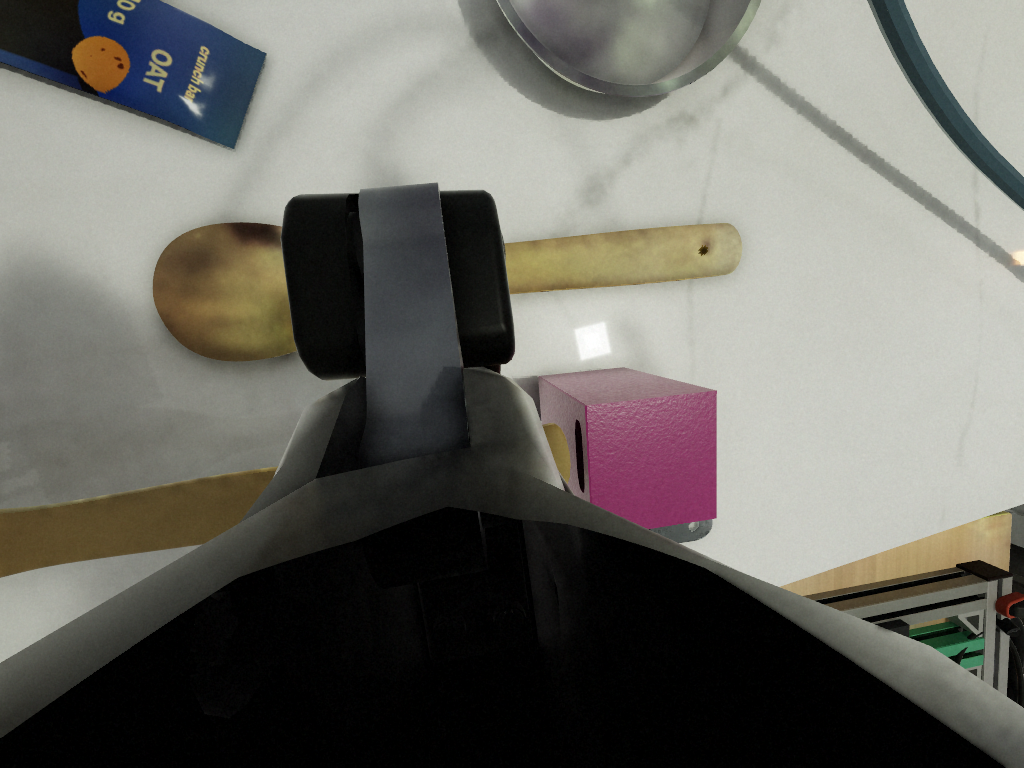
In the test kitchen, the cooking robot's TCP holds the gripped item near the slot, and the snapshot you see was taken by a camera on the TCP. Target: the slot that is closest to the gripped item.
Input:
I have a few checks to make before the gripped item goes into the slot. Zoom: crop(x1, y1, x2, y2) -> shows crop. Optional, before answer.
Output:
crop(500, 380, 670, 550)
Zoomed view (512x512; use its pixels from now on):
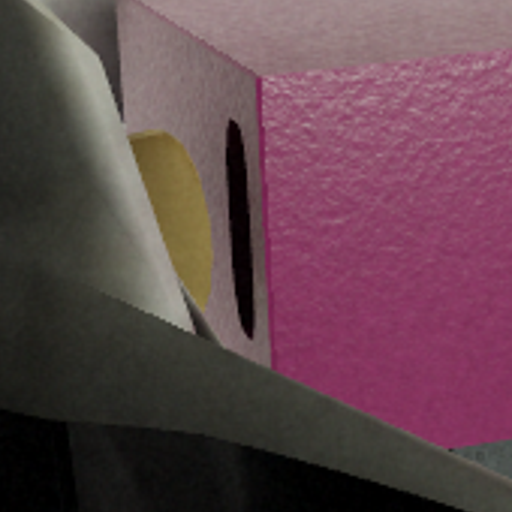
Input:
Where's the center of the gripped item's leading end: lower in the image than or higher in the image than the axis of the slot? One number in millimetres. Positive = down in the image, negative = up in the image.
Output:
-0.7
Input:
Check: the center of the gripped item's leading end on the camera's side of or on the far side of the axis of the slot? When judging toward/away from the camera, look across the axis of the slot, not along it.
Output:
Camera's side
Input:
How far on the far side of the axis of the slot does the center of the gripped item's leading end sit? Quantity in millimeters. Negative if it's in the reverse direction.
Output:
-3.3
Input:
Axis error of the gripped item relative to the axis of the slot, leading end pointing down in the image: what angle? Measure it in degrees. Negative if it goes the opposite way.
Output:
-1
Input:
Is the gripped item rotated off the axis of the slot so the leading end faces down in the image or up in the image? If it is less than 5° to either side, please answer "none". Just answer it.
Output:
none
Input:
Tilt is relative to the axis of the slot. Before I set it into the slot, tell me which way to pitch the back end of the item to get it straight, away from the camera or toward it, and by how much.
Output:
Toward the camera by 2°
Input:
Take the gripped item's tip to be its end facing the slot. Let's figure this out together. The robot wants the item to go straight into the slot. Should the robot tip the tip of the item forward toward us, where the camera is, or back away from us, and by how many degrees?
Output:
Back away from us, 2 degrees.
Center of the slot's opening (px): [239, 229]
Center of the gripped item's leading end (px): [205, 228]
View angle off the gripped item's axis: 78°
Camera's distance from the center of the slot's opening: 14.8 cm
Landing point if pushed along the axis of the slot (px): [246, 222]
